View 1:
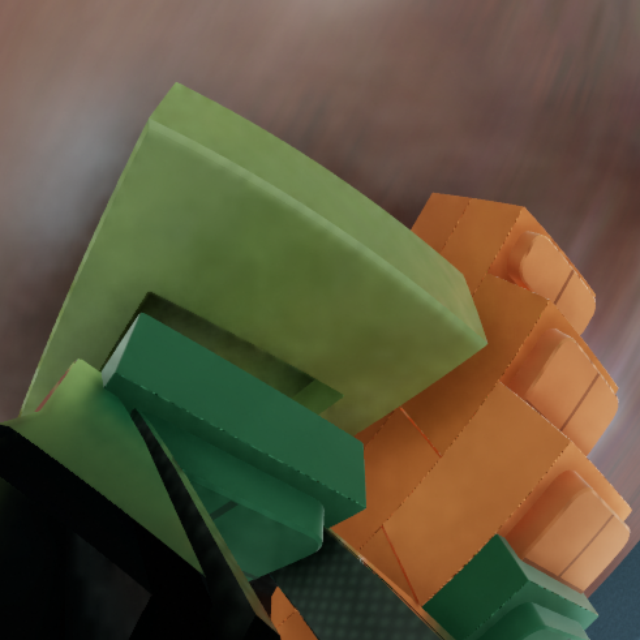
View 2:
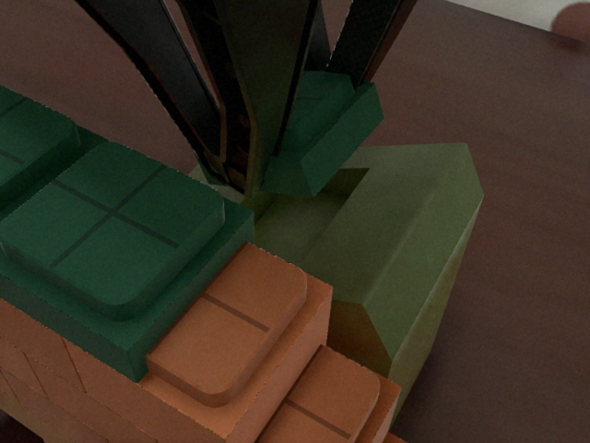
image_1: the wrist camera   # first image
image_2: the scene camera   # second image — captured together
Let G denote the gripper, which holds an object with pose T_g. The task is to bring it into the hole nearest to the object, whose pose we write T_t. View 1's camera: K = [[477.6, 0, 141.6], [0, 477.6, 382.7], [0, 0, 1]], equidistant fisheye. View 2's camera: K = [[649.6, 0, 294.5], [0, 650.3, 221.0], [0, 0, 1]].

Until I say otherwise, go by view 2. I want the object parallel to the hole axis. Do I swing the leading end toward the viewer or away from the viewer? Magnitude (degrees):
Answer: 2.1° toward
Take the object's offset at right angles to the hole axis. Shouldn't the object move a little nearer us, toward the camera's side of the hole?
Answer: No
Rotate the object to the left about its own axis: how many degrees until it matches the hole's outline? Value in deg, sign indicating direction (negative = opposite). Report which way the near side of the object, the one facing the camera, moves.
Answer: -1.4
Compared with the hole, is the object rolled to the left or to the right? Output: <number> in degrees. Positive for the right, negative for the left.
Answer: -1.4
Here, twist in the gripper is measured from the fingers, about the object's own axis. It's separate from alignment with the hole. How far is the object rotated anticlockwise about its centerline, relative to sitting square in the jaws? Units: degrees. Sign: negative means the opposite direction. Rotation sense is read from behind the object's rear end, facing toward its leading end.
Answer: 9.2
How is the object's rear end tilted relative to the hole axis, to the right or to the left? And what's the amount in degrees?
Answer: 5.8° right
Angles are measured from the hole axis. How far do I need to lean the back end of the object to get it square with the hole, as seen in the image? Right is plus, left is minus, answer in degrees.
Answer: -5.8°
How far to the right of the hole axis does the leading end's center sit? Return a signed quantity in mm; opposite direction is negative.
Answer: 9.5
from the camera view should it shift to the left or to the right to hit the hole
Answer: to the left
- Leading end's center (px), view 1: (193, 448)
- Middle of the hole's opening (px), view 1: (198, 402)
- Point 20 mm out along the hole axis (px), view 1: (174, 509)
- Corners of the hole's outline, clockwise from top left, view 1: (148, 290), (345, 395), (230, 475), (76, 407)
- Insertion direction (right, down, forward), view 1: [0.24, -0.76, 0.60]
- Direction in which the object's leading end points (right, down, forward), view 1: [0.25, -0.69, 0.68]
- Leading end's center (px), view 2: (295, 151)
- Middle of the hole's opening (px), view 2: (283, 210)
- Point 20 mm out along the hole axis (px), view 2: (248, 146)
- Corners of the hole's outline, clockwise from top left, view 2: (269, 169), (370, 167), (300, 263), (198, 252)
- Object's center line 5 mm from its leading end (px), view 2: (289, 133)
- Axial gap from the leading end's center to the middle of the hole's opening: 15.7 mm
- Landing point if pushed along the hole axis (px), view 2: (321, 202)
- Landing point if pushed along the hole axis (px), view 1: (211, 361)
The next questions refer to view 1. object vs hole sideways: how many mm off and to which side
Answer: 0.6 mm, right
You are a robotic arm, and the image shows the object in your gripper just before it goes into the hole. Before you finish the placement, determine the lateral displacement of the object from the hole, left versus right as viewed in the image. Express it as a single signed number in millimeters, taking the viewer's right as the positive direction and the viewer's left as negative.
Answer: +0.6 mm
